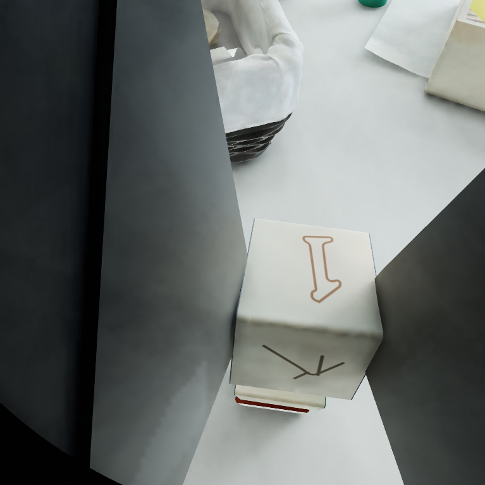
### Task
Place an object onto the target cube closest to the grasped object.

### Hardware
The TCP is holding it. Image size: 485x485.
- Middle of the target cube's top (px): [284, 351]
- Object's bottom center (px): [292, 337]
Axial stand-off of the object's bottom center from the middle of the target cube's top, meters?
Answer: Unclear when looking along the axis: roughly 0.024 to 0.039 m. A look from the side would settle it.
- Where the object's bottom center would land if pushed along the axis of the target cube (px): [288, 353]
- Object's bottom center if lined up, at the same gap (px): [287, 335]
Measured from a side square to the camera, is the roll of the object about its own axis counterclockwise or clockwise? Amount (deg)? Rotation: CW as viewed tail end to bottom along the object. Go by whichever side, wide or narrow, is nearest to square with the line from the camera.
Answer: Counterclockwise, 9°
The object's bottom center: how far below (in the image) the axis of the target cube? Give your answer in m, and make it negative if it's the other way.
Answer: 0.000
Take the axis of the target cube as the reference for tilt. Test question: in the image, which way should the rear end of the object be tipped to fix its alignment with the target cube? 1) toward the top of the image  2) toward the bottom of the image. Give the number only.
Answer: 2
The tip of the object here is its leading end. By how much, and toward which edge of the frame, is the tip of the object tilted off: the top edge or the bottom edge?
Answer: 19° toward the bottom edge
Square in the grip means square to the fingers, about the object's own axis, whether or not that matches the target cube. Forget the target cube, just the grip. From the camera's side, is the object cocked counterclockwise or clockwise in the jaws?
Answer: counterclockwise
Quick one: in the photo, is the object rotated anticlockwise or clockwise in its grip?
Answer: It's rotated anticlockwise in its grip.
